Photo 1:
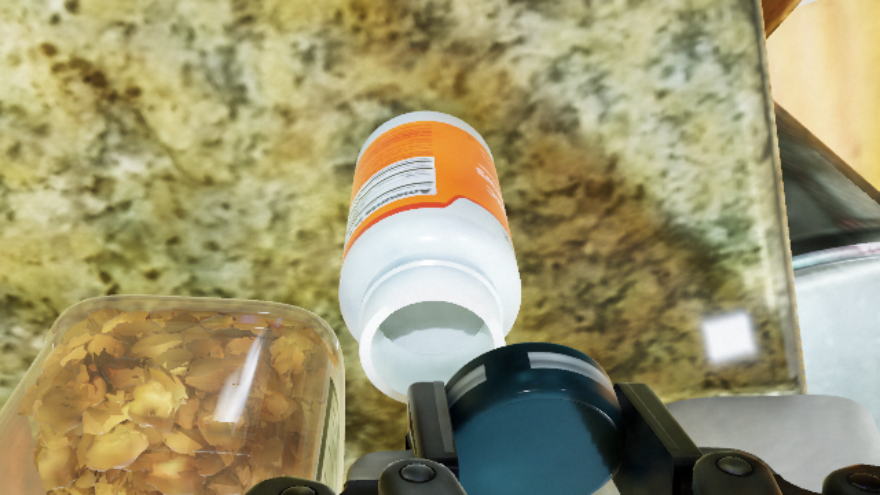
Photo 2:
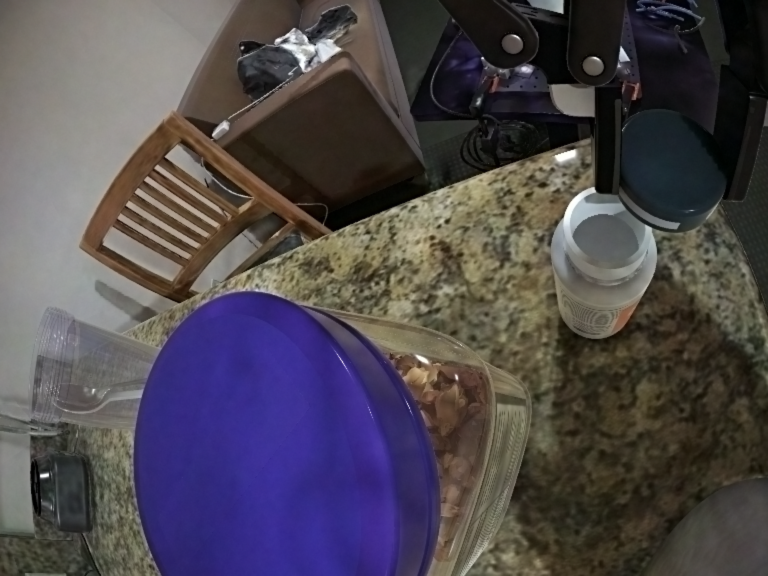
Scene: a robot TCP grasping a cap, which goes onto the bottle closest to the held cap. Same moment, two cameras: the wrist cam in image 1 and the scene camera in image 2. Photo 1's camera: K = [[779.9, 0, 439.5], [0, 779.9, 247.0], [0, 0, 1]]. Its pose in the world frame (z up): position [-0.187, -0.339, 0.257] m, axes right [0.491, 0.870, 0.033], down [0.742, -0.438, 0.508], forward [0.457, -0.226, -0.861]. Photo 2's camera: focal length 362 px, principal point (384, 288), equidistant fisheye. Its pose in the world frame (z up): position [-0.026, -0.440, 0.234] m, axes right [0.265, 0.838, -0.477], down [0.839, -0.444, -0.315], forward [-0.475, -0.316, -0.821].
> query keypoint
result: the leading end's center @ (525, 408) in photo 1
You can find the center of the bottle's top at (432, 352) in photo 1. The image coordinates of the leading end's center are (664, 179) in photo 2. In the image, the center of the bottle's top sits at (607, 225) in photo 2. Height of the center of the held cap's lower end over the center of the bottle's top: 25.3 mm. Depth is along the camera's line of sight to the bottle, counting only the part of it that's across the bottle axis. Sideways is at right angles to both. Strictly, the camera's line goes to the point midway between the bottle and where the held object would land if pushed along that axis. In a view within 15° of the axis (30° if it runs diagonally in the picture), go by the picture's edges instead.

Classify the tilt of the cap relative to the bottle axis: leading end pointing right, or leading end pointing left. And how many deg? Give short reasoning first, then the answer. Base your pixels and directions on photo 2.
Leading end at (664, 179)
10 mm back along its center line: (670, 162)
If it were straight, that would be at (669, 160)
The difference has a component of 1.3 px right
At about 3.05 px/mm, that's 1.3 / 3.05 = 0.4 mm
Its rear end leans asin(0.4 / 10) = 2° that way, so its leading end points left
So: 2° left

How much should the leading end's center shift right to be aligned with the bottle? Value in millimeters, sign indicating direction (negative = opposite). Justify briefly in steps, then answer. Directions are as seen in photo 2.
Leading end at (664, 179), bottle at (607, 225)
Gap along the axis ≈ 25.3 mm
Pushed straight on, it lands at (653, 216)
Its miss has a component of 43.3 px right
Scale that way ≈ 2.46 px/mm
Offset = 43.3 / 2.46 = 17.6 mm
So: -17.6

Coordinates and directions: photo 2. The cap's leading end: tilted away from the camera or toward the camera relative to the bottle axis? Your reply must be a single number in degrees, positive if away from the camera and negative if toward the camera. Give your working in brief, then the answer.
Leading end at (664, 179)
10 mm back along its center line: (670, 162)
If it were straight, that would be at (669, 160)
The difference has a component of 1.3 px toward the camera
At about 2.47 px/mm, that's 1.3 / 2.47 = 0.5 mm
Its rear end leans asin(0.5 / 10) = 3° that way, so its leading end points away from the camera
So: 3
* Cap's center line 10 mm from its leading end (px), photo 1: (532, 443)
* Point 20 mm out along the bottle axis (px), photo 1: (434, 407)
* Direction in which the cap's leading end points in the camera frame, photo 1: [-0.06, -0.56, 0.83]
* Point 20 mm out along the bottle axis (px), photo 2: (610, 197)
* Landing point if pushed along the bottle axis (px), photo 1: (512, 337)

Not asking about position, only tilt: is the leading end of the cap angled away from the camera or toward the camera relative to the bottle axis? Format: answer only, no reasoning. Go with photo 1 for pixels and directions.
Toward
